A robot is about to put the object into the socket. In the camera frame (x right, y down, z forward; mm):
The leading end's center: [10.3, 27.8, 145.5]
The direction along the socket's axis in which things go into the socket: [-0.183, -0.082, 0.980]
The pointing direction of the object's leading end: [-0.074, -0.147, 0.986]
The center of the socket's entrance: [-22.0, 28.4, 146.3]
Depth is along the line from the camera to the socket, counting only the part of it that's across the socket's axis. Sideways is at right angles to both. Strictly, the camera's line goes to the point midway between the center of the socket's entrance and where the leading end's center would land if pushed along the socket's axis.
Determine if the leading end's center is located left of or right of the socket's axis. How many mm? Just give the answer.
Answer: right, 28.6 mm

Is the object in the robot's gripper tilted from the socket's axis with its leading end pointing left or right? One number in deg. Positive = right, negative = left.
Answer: 7

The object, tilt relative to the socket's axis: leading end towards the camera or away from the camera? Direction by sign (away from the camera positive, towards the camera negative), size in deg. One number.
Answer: -1
